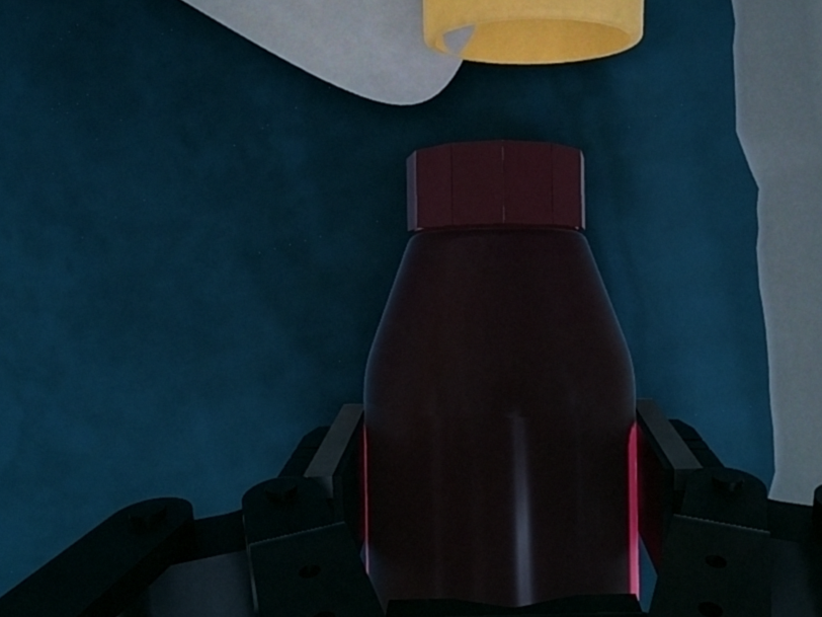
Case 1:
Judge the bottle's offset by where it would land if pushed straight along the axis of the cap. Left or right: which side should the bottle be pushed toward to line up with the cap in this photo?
right

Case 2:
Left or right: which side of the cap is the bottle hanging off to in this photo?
left

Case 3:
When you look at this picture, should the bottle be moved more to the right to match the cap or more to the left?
right

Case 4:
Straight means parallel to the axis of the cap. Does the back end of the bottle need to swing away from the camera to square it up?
Yes

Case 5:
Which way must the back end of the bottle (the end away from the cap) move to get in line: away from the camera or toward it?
Away from the camera

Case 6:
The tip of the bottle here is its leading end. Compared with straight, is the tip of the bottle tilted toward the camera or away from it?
The tip is tilted 7° away from the camera.

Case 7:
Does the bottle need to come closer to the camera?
Yes.
